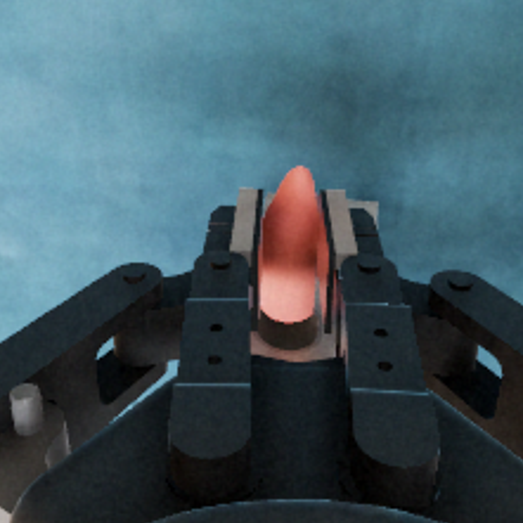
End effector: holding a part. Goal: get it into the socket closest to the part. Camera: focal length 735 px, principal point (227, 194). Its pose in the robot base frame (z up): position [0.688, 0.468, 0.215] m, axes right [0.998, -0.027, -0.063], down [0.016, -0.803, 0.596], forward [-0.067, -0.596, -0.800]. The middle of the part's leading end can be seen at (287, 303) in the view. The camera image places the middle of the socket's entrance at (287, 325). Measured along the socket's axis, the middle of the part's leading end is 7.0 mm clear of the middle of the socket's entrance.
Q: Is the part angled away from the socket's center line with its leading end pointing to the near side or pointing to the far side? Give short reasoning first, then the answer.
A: If it were straight, the part would be seen about 45° from end-on
It's seen about 48° from end-on
Its rear end leans 48 - 45 = 3° to the far side, so its leading end points to the near side
=> Near side
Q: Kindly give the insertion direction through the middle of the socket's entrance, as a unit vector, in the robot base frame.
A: [0.00, -1.00, 0.00]
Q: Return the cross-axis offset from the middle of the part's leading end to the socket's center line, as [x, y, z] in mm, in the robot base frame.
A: [0.0, 0.0, 2.1]
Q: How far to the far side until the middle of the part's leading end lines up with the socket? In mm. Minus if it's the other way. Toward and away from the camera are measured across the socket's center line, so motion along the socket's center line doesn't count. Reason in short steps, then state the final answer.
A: Leading end at (287, 303), socket at (287, 325)
Gap along the axis ≈ 7.0 mm
Pushed straight in, it lands at (287, 320)
Its miss has a component of 5.2 px to the far side
Scale that way ≈ 2.52 px/mm
Offset = 5.2 / 2.52 = 2.1 mm
=> -2.1
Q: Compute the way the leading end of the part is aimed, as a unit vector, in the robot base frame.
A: [-0.02, -1.00, 0.05]
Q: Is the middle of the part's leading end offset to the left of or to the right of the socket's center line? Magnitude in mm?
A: 0.0 mm
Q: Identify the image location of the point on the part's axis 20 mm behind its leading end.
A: (291, 248)
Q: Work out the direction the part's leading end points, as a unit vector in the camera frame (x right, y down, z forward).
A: [0.00, 0.83, 0.55]
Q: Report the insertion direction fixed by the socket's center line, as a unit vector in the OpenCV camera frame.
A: [0.03, 0.80, 0.60]
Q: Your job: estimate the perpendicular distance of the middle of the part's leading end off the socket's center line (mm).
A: 2.1
